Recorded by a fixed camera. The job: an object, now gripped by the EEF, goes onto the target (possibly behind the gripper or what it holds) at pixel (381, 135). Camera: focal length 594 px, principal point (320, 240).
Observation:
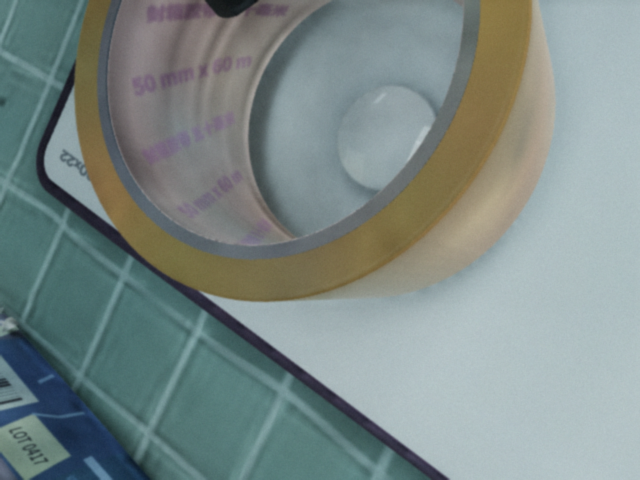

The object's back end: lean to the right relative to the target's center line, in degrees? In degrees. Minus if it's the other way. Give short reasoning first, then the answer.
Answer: Leading end at (366, 121)
50 mm back along its center line: (275, 55)
If it were straight, that would be at (273, 56)
The difference has a component of 2.0 px to the right
At about 4.57 px/mm, that's 2.0 / 4.57 = 0.4 mm
Its back end leans asin(0.4 / 50) = 0° that way
Answer: 0
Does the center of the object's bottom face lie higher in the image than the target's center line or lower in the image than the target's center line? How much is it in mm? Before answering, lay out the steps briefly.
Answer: Leading end at (366, 121), target at (381, 135)
Gap along the axis ≈ 2.7 mm
Pushed straight on, it lands at (370, 123)
Its miss has a component of 13.1 px toward the top of the picture
Scale that way ≈ 3.61 px/mm
Offset = 13.1 / 3.61 = 3.6 mm
Answer: Higher, 3.6 mm
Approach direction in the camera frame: [0.43, 0.07, 0.90]
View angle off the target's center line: 24°
